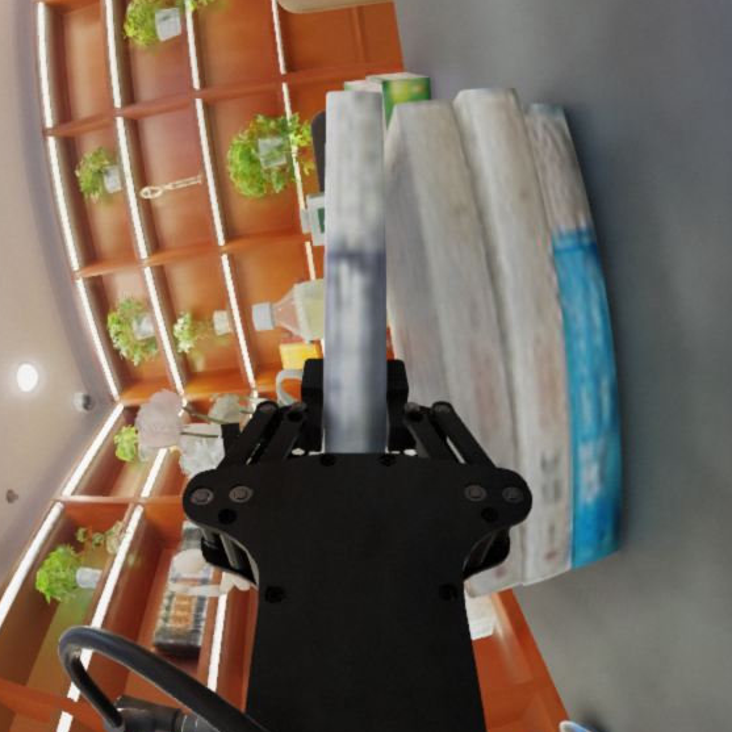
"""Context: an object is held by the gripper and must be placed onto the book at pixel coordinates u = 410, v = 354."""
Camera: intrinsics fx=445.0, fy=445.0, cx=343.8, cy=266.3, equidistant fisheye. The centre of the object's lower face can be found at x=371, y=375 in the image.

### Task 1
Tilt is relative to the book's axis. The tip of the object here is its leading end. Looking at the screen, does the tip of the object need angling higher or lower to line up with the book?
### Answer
Higher
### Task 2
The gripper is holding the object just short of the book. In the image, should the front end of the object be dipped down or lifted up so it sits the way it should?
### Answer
up
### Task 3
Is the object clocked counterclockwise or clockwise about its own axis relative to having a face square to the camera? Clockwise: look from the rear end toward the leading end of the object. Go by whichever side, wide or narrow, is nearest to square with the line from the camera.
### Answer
Clockwise
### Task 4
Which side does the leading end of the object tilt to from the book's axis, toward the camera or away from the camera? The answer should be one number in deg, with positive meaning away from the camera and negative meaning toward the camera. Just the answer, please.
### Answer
-0.3
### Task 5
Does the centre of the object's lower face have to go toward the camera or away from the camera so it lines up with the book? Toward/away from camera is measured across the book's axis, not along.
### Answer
Away
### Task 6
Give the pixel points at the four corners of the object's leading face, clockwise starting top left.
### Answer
x=382, y=92, x=379, y=658, x=363, y=507, x=363, y=206
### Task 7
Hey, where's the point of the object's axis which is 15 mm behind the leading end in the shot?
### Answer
x=342, y=375
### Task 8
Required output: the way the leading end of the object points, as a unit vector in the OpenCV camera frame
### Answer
[1.00, 0.00, 0.00]
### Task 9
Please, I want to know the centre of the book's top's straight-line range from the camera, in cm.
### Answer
25.8 cm
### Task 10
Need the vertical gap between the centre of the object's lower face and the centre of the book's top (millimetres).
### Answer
26
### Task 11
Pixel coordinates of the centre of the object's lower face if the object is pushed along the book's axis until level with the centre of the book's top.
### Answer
x=418, y=366
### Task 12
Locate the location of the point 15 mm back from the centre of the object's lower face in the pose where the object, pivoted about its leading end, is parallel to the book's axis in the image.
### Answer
x=343, y=379
